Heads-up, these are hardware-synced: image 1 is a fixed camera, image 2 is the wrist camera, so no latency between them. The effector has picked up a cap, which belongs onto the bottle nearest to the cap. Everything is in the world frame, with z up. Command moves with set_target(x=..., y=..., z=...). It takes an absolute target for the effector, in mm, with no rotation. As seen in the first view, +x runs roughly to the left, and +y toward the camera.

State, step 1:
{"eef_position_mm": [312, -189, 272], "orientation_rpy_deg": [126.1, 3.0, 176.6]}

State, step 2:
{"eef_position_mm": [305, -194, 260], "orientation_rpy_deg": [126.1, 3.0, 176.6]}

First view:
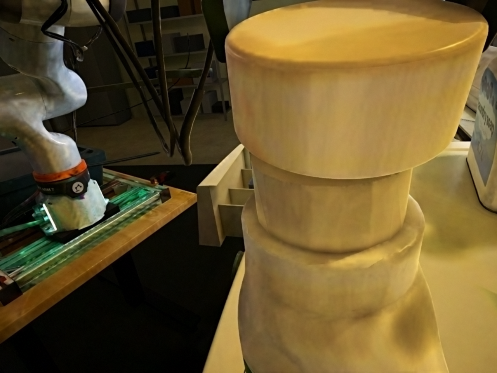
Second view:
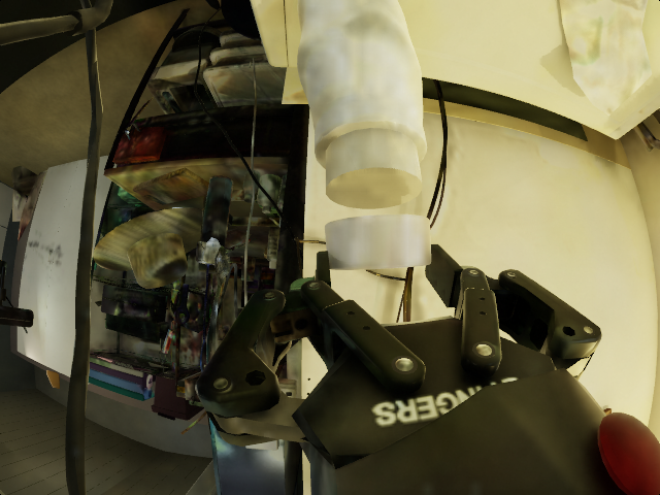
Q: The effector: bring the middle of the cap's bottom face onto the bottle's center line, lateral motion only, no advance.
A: set_target(x=307, y=-205, z=260)

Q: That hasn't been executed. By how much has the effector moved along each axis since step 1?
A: [-7, -5, -12]
